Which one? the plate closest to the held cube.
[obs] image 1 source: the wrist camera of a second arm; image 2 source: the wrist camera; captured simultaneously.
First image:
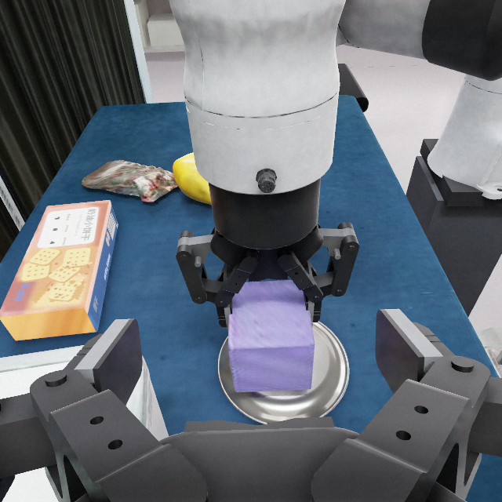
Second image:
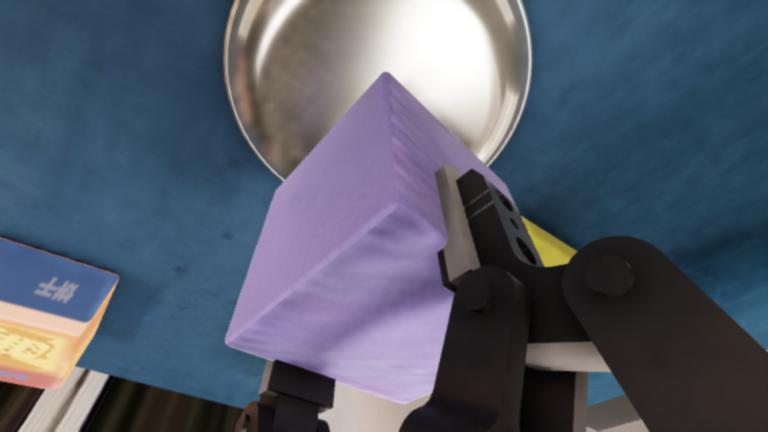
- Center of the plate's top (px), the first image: (282, 355)
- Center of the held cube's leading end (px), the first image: (270, 357)
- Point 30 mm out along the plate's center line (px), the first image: (283, 338)
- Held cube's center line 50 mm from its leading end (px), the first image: (270, 325)
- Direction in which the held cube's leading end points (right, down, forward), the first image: [0.05, 0.74, 0.67]
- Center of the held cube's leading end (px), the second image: (390, 187)
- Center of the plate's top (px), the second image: (381, 114)
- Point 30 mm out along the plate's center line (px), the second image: (383, 149)
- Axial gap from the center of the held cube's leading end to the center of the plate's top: 24.8 mm
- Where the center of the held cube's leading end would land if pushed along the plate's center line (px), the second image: (388, 156)
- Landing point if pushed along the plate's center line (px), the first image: (270, 370)

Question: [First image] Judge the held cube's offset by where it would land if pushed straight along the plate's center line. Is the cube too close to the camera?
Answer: Yes.

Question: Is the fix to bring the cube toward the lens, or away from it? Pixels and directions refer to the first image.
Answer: Away from the lens, 18.3 mm.

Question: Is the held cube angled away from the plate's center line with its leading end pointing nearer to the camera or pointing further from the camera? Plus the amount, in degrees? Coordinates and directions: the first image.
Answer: 0 degrees

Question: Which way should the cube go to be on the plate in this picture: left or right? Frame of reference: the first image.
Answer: right

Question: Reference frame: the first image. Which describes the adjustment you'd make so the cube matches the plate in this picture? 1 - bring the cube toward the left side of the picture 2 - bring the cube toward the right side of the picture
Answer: 2

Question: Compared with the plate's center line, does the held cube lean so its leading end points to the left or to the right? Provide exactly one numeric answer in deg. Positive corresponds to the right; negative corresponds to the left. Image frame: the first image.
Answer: 1
